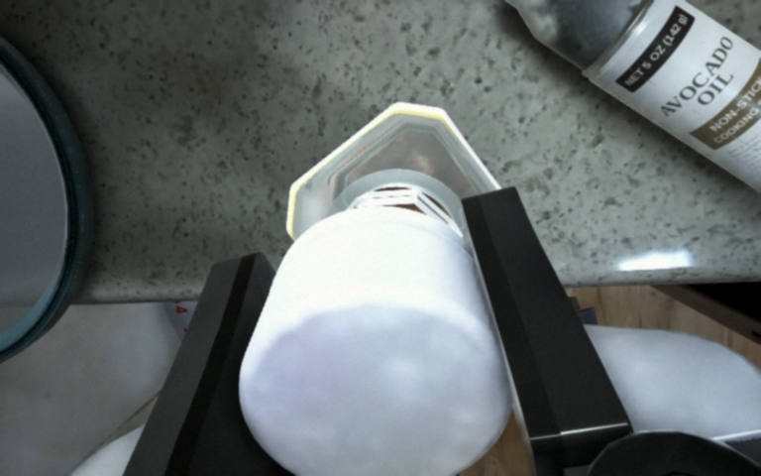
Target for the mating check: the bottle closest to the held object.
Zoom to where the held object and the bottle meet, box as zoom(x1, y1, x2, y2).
zoom(250, 110, 590, 450)
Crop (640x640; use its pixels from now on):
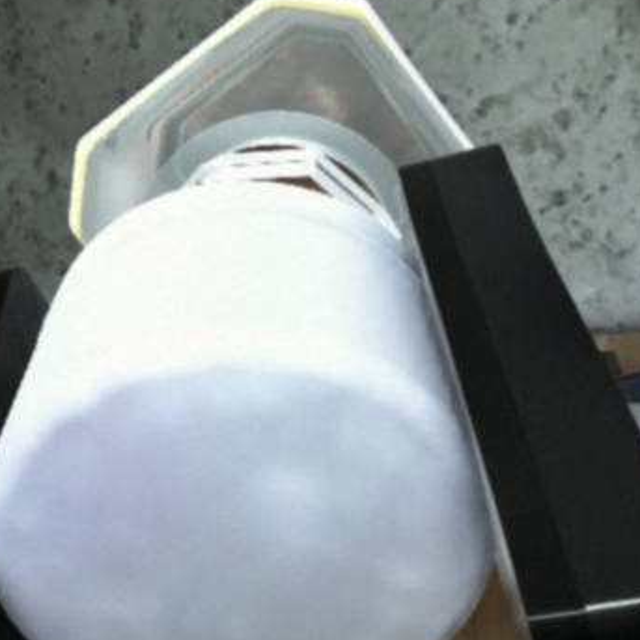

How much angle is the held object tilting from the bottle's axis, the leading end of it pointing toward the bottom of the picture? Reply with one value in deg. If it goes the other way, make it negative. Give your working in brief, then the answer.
Leading end at x=247, y=359
20 mm back along its center line: x=237, y=537
If it were straight, that would be at x=217, y=462
The difference has a component of 79.4 px toward the bottom of the picture
At about 16.02 px/mm, that's 79.4 / 16.02 = 5.0 mm
Its rear end leans asin(5.0 / 20) = 14° that way, so its leading end points toward the top of the picture
Answer: -14

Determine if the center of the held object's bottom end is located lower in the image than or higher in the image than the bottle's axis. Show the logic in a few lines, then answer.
Leading end at x=247, y=359, bottle at x=265, y=299
Gap along the axis ≈ 9.0 mm
Pushed straight on, it lands at x=255, y=329
Its miss has a component of 30.4 px toward the bottom of the picture
Scale that way ≈ 10.74 px/mm
Offset = 30.4 / 10.74 = 2.8 mm
Answer: lower

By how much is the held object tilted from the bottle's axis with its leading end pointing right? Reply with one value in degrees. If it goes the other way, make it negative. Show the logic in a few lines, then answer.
Leading end at x=247, y=359
20 mm back along its center line: x=237, y=537
If it were straight, that would be at x=217, y=462
The difference has a component of 17.7 px right
At about 17.02 px/mm, that's 17.7 / 17.02 = 1.0 mm
Its rear end leans asin(1.0 / 20) = 3° that way, so its leading end points left
Answer: -3

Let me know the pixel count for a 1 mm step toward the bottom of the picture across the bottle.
10.8

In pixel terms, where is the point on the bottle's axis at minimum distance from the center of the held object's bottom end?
x=258, y=325
